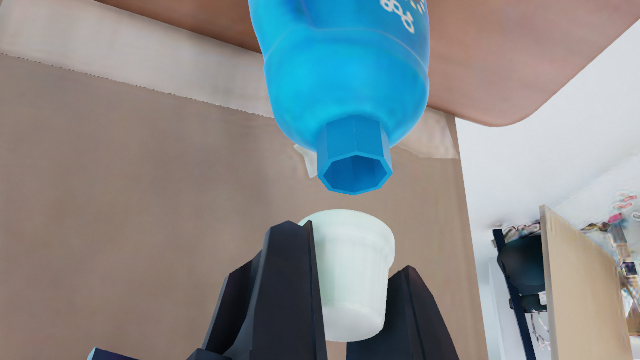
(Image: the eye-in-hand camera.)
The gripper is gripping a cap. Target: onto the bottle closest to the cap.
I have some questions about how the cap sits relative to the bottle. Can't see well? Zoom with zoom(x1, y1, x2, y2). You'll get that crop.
zoom(210, 60, 510, 360)
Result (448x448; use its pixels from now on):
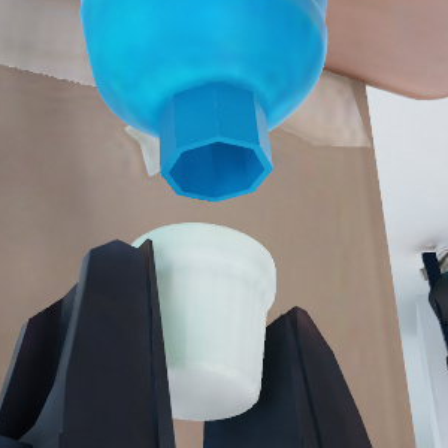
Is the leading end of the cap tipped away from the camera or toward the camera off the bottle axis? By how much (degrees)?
Away, 5 degrees
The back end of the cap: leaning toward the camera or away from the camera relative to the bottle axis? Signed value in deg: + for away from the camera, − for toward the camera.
-5
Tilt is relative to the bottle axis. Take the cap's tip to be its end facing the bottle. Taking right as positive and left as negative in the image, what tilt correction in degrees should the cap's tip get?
-6°
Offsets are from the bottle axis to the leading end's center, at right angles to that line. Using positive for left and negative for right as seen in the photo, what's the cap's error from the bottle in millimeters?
+4.3 mm
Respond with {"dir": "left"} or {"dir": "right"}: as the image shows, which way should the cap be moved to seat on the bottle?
{"dir": "right"}
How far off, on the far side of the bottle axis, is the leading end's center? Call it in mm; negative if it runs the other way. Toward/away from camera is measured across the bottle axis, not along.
1.6
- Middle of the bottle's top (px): (216, 171)
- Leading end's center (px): (199, 264)
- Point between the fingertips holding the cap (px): (185, 327)
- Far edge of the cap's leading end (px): (202, 303)
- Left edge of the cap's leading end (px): (124, 263)
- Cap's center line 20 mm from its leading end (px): (193, 373)
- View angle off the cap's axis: 57 degrees
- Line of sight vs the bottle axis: 54 degrees
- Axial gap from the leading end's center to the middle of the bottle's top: 18.3 mm
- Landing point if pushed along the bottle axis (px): (193, 177)
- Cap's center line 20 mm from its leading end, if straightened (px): (206, 377)
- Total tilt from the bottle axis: 7 degrees
